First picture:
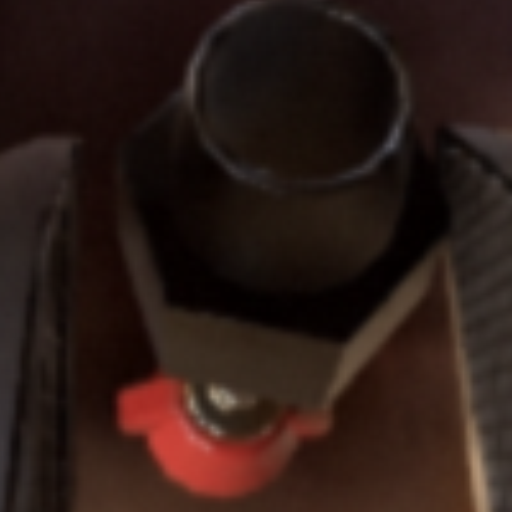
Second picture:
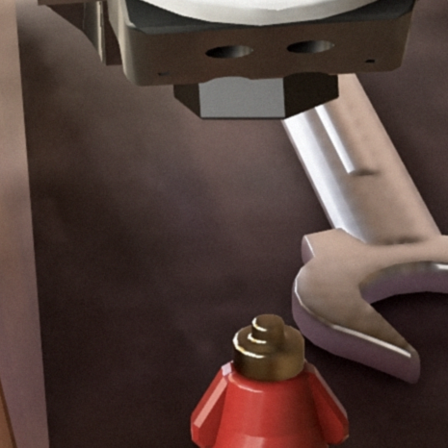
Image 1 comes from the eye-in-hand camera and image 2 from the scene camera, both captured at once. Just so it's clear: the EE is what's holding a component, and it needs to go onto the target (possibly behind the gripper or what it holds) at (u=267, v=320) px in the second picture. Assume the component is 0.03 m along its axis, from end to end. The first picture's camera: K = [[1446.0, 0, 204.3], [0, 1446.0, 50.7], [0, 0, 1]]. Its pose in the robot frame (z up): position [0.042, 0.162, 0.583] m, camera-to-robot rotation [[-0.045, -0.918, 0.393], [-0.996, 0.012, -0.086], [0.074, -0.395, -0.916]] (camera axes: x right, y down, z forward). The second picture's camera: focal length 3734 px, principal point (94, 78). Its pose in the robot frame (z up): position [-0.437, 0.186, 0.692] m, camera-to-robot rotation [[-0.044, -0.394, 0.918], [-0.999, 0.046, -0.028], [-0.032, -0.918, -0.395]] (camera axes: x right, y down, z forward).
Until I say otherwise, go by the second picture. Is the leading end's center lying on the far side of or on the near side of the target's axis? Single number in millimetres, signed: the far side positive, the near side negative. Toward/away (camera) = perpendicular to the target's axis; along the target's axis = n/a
2
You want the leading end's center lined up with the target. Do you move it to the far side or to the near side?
Near side
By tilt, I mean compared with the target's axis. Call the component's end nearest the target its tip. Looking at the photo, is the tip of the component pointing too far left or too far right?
It's pointing too far right.
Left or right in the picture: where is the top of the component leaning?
Left
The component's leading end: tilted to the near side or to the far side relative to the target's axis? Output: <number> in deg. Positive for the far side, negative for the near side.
-7
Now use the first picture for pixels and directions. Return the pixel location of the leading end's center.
(268, 267)
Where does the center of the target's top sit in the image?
(240, 380)
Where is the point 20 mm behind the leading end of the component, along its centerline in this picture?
(289, 158)
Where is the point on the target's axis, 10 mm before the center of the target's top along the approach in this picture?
(250, 360)
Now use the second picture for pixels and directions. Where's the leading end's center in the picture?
(256, 99)
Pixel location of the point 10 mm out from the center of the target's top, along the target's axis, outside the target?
(266, 261)
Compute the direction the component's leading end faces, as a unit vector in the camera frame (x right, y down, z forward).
[0.07, 0.96, 0.28]
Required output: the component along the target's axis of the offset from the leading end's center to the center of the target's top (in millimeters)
36
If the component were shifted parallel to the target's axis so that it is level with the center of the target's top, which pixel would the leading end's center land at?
(259, 313)
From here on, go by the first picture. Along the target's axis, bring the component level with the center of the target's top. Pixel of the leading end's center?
(228, 356)
